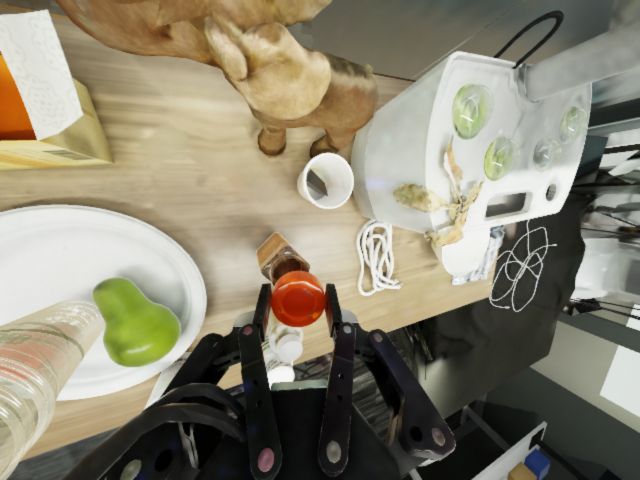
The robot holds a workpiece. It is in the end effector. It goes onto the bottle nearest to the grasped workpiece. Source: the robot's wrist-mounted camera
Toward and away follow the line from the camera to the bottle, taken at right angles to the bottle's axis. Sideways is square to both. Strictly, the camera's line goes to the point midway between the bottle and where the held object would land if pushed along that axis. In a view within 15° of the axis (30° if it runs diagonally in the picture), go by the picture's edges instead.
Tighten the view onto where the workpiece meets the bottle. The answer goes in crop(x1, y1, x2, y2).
crop(240, 230, 340, 330)
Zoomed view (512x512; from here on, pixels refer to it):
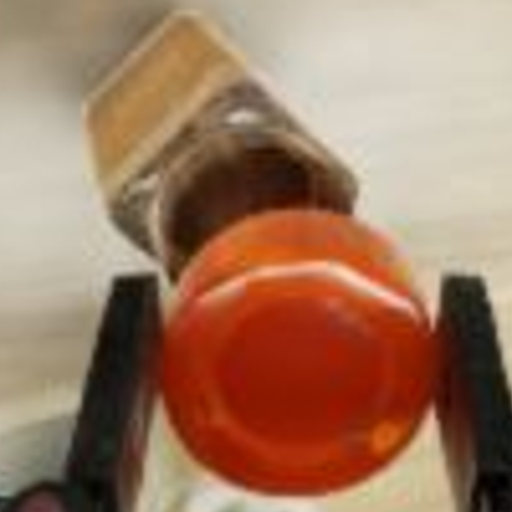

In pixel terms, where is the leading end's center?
[299, 330]

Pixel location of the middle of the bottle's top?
[262, 240]

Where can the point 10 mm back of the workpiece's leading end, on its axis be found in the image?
[301, 360]

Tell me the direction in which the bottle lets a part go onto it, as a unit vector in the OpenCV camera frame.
[-0.35, -0.21, 0.91]

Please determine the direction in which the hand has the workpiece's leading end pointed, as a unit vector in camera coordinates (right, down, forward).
[-0.13, -0.21, 0.97]

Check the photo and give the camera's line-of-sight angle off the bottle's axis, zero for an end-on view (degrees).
26°

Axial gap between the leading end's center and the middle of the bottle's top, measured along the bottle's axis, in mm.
24 mm

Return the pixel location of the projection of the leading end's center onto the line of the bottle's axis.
[292, 294]

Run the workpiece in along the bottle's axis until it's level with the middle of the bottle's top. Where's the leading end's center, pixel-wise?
[269, 273]

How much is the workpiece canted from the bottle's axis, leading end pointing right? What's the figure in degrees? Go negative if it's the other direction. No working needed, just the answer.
12

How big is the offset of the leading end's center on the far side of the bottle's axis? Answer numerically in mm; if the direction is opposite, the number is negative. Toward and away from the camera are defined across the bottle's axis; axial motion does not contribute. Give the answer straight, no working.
7

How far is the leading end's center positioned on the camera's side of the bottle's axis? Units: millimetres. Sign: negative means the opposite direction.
-7

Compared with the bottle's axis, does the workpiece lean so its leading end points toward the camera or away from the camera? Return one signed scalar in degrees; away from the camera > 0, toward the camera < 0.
6

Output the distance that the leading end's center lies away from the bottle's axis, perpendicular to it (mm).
7 mm
